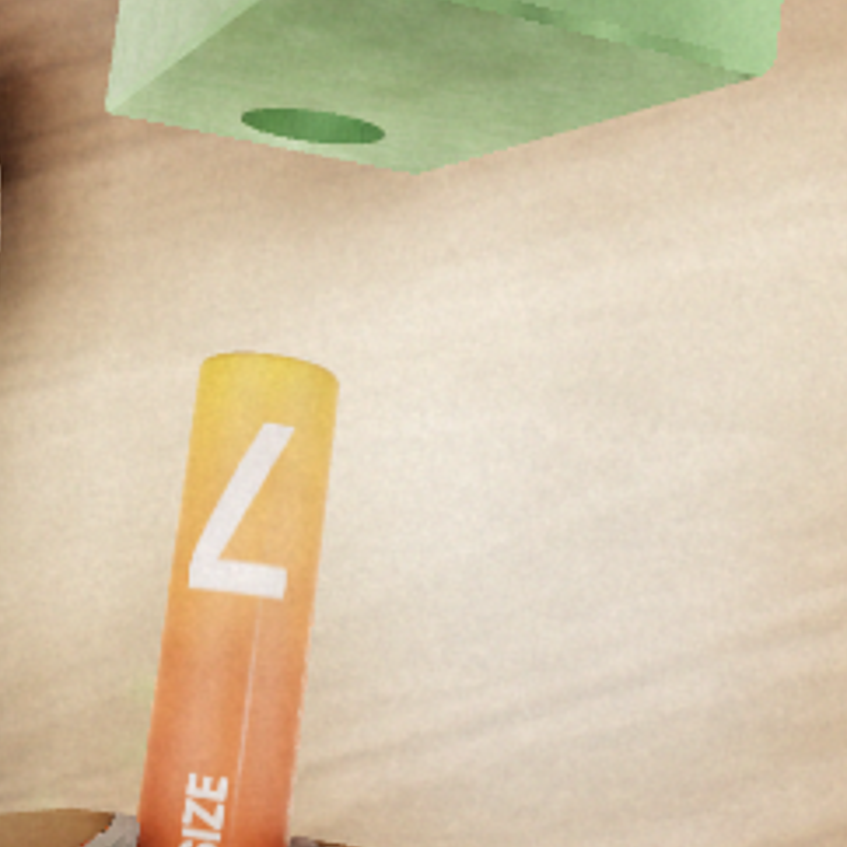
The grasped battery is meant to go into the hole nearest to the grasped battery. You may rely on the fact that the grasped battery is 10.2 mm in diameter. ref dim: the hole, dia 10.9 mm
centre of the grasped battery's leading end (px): (270, 368)
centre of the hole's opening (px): (312, 127)
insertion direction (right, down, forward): [0.14, -0.99, 0.04]
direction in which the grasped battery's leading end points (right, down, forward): [0.13, -0.96, 0.24]
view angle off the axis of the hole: 78°
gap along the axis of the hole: 18.4 mm
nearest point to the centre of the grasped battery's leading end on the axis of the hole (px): (279, 371)
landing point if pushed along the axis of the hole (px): (304, 117)
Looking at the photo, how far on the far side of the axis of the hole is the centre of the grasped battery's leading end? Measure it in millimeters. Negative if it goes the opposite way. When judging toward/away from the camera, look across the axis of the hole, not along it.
-2.9
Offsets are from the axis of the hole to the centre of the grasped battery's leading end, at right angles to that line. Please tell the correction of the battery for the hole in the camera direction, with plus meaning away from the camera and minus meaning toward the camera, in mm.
+2.9 mm
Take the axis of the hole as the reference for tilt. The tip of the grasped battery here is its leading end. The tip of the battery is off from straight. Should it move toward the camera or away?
toward
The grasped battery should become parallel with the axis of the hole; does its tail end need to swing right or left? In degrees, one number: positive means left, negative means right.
+1
